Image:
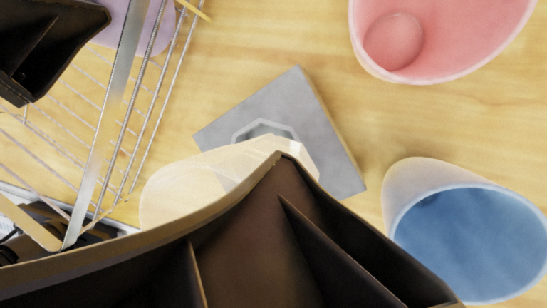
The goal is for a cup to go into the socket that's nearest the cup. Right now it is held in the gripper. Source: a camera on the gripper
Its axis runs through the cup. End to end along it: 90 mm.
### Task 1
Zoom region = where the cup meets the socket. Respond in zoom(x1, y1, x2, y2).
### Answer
zoom(200, 40, 430, 270)
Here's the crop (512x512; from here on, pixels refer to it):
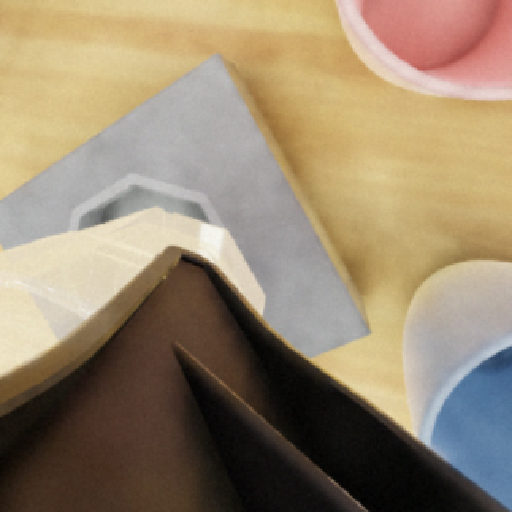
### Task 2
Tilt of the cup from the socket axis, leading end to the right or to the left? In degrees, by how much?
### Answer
5° right
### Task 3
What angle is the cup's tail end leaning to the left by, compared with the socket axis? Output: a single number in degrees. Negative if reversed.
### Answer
5
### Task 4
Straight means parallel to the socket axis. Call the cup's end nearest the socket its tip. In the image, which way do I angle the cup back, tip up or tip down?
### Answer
Tip down
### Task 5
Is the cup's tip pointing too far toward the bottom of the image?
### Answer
No
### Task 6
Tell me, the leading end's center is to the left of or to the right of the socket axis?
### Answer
Right
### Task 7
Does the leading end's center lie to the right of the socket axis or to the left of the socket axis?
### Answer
Right
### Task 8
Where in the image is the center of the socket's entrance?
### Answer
(147, 271)
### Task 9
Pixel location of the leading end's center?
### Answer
(171, 298)
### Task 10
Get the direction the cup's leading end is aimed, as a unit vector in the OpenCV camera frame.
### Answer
[0.35, -0.30, 0.89]
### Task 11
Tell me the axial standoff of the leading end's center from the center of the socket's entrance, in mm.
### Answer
33.7
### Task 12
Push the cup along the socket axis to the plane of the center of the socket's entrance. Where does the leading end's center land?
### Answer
(193, 272)
